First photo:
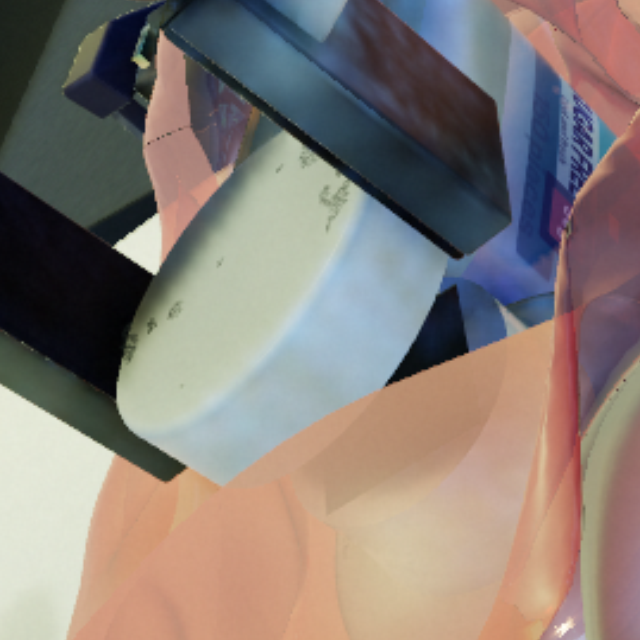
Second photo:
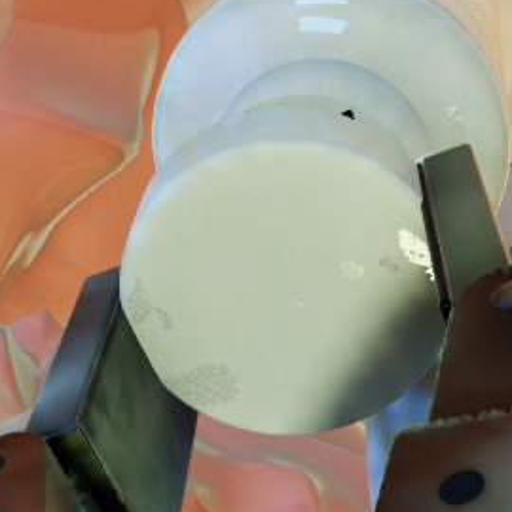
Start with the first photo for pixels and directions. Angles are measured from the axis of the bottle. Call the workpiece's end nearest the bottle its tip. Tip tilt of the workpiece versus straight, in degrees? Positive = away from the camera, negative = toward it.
-7°
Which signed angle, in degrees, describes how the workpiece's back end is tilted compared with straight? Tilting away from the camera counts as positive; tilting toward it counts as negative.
+7°
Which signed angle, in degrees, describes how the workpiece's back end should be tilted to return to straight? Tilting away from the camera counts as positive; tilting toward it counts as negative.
-7°
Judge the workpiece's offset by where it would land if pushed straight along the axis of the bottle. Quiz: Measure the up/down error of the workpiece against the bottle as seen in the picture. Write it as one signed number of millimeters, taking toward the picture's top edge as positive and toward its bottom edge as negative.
+1.6 mm
